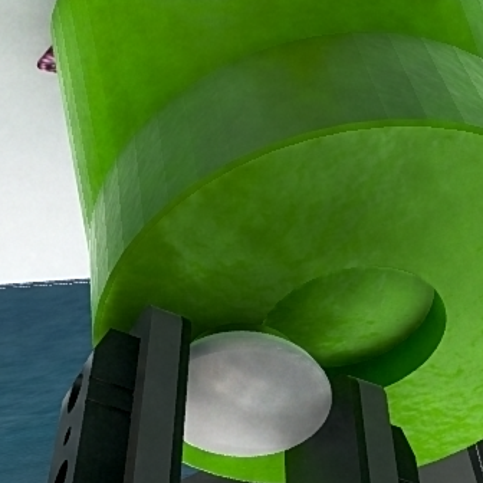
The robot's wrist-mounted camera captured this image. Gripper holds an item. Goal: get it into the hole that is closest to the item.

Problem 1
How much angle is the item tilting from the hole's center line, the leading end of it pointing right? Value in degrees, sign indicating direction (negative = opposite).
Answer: 8

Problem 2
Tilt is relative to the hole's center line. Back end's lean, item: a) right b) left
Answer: b

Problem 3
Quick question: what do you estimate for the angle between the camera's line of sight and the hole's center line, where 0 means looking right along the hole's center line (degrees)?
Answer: 49°

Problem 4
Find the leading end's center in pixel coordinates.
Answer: (242, 362)

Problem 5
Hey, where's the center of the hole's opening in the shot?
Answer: (351, 336)

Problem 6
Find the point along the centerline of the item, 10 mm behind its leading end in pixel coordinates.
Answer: (242, 409)

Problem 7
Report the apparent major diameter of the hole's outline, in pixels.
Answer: 193 px

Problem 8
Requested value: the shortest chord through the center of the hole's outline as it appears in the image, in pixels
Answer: 125 px

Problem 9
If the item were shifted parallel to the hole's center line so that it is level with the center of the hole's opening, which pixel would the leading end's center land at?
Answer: (240, 354)

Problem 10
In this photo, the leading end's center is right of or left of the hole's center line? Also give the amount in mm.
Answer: left, 19 mm

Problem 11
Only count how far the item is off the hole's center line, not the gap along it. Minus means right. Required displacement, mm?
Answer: -19 mm

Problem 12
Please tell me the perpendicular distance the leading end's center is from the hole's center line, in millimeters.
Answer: 19 mm
